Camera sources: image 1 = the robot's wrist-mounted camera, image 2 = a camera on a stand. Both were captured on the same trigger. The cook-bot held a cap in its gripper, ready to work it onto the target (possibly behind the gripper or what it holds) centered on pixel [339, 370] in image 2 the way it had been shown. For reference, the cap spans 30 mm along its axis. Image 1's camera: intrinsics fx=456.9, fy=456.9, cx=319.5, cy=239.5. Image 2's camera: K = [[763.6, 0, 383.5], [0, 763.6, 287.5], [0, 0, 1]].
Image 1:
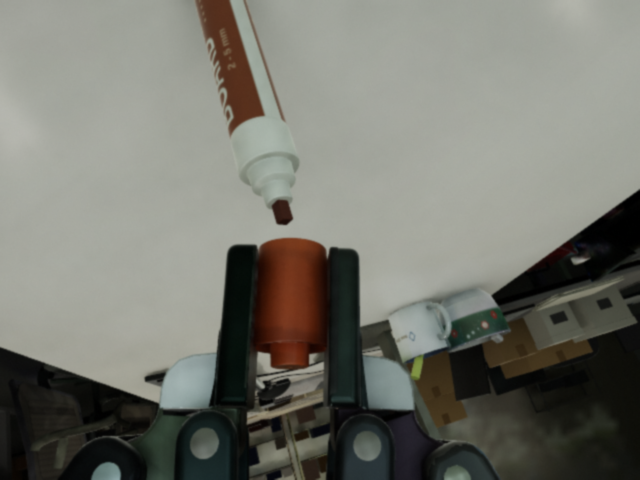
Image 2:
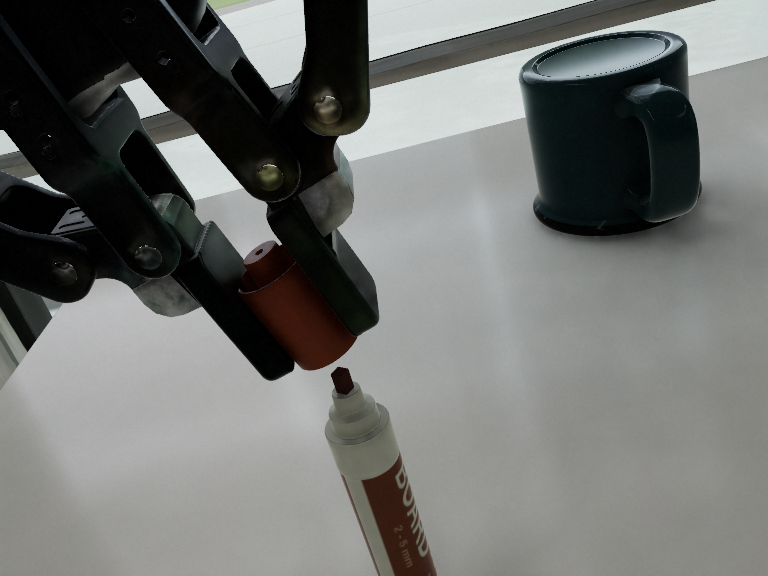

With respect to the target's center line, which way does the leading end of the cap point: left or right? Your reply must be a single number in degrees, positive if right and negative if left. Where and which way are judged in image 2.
+16

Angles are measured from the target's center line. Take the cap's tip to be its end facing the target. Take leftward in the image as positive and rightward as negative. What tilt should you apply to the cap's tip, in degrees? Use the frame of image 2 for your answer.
16°
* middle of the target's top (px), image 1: (285, 222)
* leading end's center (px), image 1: (292, 250)
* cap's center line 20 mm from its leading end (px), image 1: (290, 325)
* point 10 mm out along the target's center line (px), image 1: (294, 255)
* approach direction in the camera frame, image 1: [-0.28, -0.89, 0.37]
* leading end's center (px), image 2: (329, 344)
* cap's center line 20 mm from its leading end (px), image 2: (283, 285)
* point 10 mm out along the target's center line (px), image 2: (328, 338)
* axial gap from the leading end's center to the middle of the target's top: 0.85 cm
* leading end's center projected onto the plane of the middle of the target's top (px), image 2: (338, 371)
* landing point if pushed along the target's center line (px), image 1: (284, 222)
